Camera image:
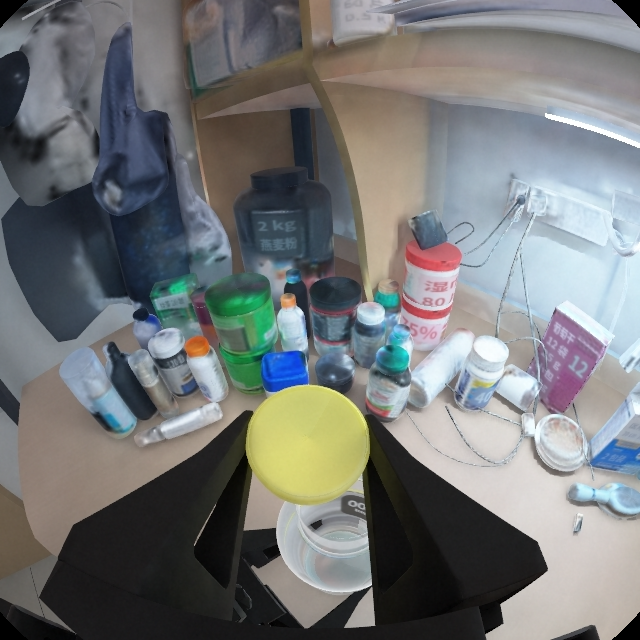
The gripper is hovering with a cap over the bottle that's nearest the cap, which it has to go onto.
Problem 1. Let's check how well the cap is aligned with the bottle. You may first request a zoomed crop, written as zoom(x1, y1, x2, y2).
zoom(190, 310, 480, 600)
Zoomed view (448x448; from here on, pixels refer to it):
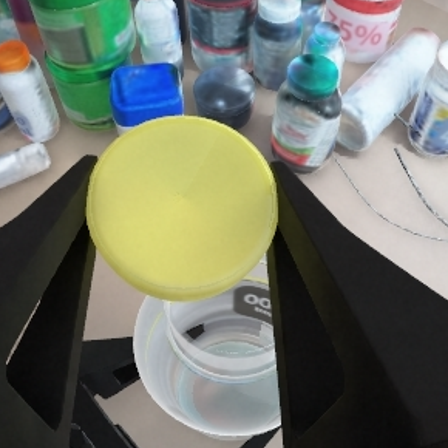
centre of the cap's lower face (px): [181, 219]
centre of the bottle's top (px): [237, 288]
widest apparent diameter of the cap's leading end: 170 px
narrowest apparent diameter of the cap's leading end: 159 px
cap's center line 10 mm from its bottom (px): [182, 208]
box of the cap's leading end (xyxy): [96, 142, 266, 302]
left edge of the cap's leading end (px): [96, 224]
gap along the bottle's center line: 11.1 mm
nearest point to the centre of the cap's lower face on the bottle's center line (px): [237, 272]
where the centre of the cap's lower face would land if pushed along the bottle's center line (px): [186, 238]
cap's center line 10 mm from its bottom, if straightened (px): [177, 198]

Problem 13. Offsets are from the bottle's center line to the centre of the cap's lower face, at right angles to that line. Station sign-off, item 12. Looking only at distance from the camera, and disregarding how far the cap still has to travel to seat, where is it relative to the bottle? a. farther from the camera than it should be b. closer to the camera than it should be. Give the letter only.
a

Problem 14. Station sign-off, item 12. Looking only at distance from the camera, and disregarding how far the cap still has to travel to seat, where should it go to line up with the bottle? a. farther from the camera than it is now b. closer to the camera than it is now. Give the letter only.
b

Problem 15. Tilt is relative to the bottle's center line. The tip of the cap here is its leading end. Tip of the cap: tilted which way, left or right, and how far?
5° to the left

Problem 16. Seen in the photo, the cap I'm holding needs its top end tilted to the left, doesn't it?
Yes

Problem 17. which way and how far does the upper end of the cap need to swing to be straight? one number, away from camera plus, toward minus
+14°

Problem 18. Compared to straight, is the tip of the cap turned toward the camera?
No
